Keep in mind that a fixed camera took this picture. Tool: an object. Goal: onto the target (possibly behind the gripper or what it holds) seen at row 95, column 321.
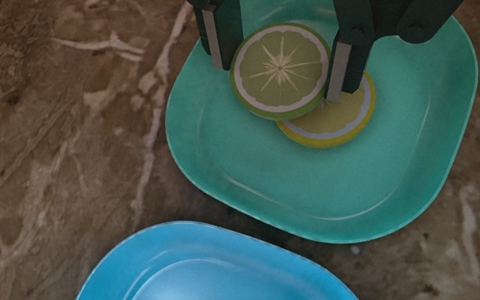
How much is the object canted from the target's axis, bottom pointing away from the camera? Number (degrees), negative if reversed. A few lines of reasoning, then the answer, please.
Bottom at [281, 75]
10 mm back along its center line: [279, 66]
If it were straight, that would be at [279, 64]
The difference has a component of 1.8 px towards the camera
At about 1.78 px/mm, that's 1.8 / 1.78 = 1.0 mm
Its top leans asin(1.0 / 10) = 6° that way, so its bottom points away from the camera
=> +6
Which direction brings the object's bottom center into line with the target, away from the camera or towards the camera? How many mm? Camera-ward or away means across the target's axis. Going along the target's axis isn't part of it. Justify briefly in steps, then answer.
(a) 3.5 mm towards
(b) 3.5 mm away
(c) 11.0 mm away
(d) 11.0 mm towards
Bottom at [281, 75], target at [321, 95]
Gap along the axis ≈ 5.1 mm
Pushed straight on, it lands at [282, 80]
Its miss has a component of 19.1 px away from the camera
Scale that way ≈ 1.73 px/mm
Offset = 19.1 / 1.73 = 11.0 mm
=> d
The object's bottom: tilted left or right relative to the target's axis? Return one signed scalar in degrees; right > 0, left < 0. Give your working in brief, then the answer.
Bottom at [281, 75]
10 mm back along its center line: [279, 66]
If it were straight, that would be at [279, 64]
The difference has a component of 0.5 px left
At about 2.11 px/mm, that's 0.5 / 2.11 = 0.2 mm
Its top leans asin(0.2 / 10) = 1° that way, so its bottom points right
=> +1
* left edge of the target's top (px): [269, 101]
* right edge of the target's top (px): [376, 89]
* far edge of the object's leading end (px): [278, 32]
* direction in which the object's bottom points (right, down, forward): [0.22, 0.25, 0.94]
